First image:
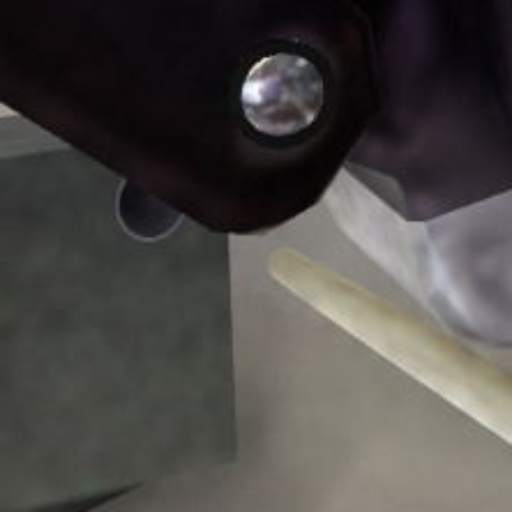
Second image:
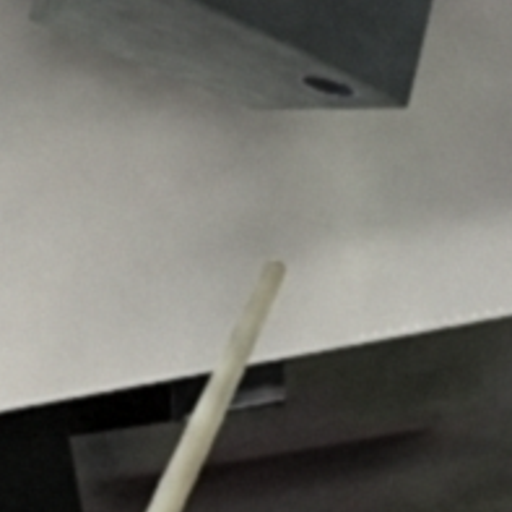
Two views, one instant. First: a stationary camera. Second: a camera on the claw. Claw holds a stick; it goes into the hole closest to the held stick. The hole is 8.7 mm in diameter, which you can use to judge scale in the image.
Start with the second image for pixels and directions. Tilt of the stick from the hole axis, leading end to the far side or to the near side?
far side
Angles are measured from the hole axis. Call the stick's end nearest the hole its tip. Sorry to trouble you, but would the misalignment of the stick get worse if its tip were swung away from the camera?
Yes
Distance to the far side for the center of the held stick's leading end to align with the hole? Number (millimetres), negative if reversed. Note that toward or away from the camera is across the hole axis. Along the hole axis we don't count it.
-1.6
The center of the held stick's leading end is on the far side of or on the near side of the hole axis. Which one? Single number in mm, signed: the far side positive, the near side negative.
1.6
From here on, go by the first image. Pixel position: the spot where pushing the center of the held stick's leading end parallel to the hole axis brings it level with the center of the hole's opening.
x=156, y=213
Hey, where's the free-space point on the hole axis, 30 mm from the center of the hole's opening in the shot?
x=280, y=250
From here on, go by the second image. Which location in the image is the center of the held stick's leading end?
x=277, y=262
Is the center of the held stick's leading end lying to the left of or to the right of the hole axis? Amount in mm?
left, 0.6 mm
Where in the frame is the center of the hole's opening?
x=328, y=86
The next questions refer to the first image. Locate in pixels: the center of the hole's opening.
x=152, y=201
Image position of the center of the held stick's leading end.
x=281, y=262
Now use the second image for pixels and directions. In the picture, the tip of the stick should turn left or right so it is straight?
left
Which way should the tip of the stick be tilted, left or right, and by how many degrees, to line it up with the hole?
Left, 9 degrees
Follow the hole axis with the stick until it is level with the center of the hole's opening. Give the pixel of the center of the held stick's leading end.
x=324, y=87
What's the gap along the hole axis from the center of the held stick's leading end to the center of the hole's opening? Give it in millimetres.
29.2 mm
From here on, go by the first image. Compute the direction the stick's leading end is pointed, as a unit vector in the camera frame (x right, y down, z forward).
[-0.22, -0.21, 0.95]
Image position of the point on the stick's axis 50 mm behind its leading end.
x=456, y=374
